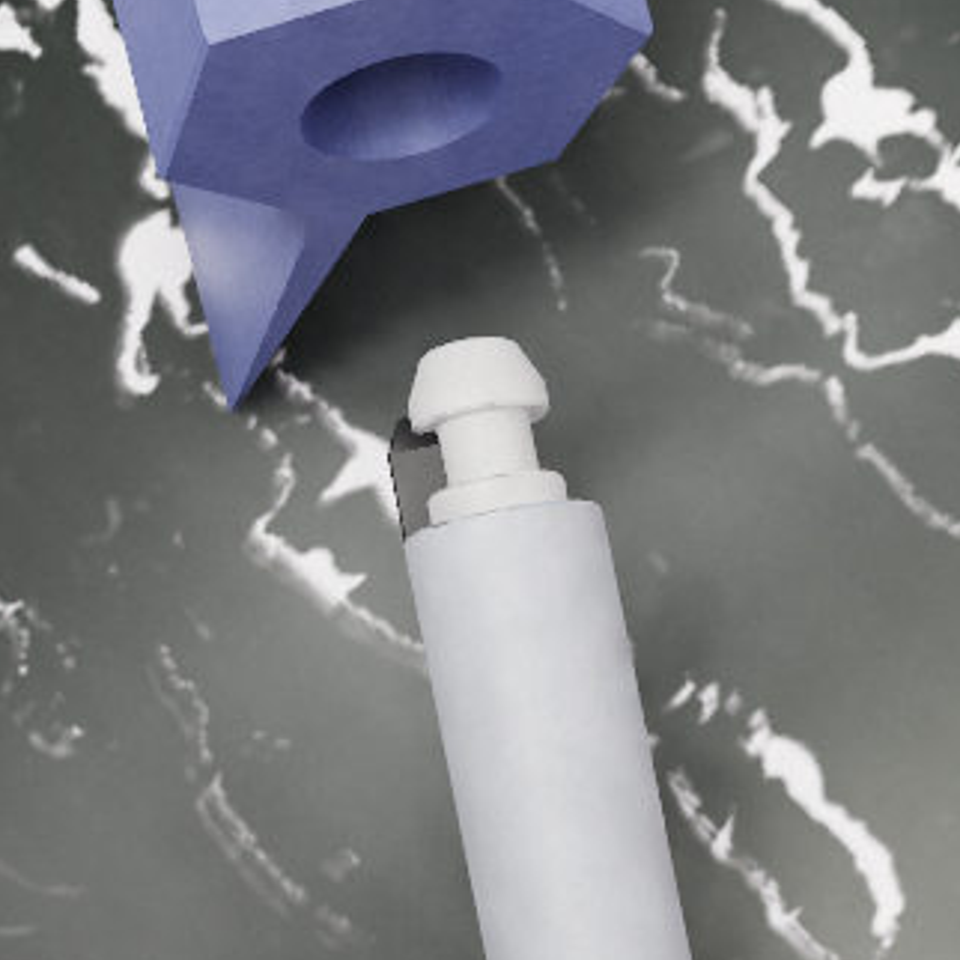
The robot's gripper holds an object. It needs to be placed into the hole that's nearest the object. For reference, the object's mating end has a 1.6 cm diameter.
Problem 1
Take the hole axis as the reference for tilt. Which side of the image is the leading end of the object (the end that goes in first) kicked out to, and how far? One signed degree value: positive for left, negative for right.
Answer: -3°
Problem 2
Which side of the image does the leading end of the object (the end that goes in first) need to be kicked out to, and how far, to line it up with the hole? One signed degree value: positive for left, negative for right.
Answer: 3°
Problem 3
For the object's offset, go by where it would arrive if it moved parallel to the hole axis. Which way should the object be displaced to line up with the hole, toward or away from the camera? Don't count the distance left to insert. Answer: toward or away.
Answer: toward
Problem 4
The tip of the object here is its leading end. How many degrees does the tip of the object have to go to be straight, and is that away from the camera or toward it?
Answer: 3°, away from the camera
